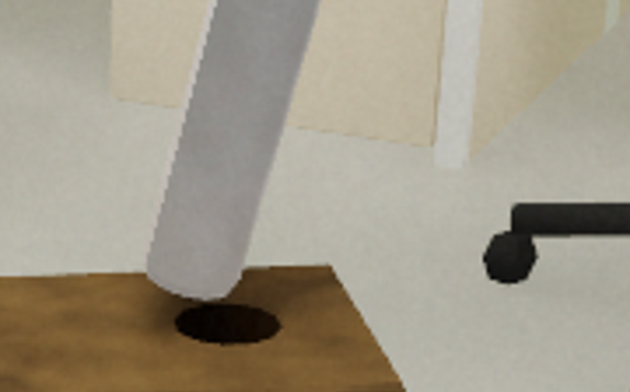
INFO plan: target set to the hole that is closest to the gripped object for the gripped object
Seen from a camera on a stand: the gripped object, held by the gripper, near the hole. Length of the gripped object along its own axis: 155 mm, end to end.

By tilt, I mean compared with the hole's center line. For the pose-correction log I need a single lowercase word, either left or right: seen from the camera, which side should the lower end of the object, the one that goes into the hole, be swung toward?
right
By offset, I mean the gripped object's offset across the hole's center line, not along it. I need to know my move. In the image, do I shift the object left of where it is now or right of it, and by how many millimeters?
Right of it, 3.4 mm
